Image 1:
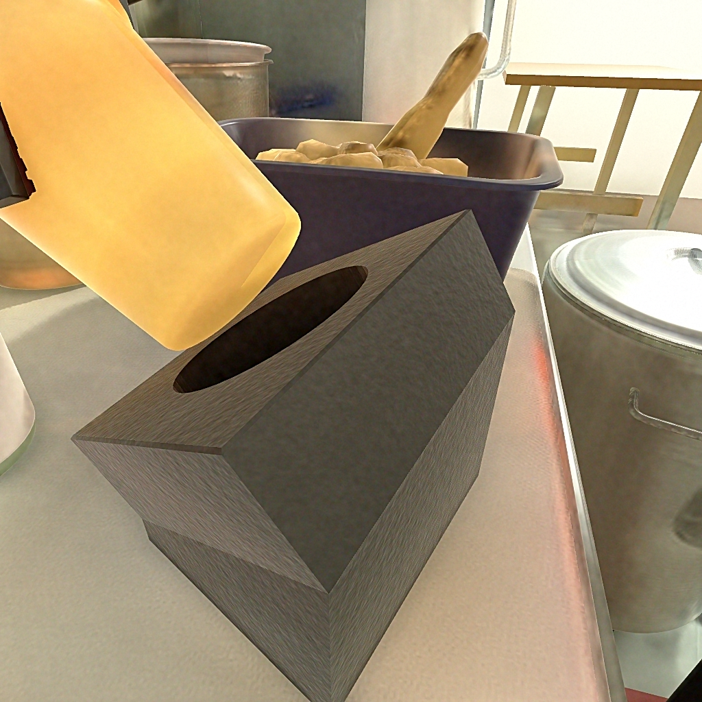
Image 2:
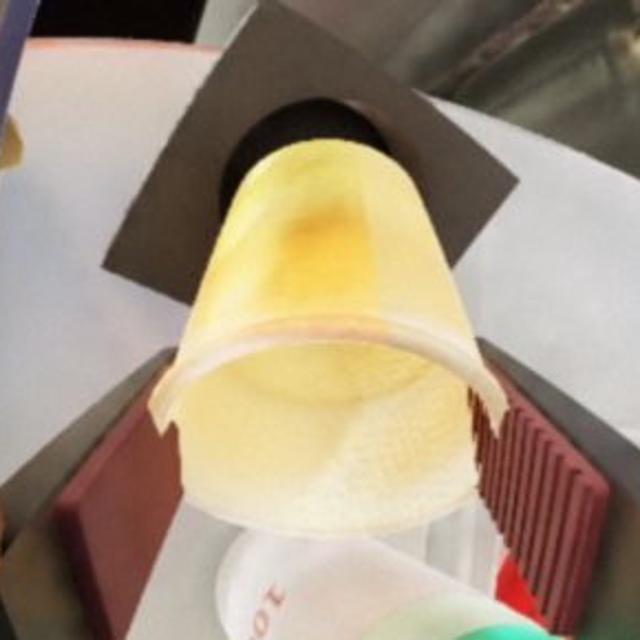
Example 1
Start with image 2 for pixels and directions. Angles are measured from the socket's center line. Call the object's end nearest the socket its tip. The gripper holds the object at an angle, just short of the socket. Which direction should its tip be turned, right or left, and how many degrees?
Left, 12 degrees
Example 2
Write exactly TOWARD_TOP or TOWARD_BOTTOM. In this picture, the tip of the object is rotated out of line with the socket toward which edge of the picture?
TOWARD_TOP
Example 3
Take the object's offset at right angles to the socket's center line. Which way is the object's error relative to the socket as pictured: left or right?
Left
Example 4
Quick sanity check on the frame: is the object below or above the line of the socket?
Below
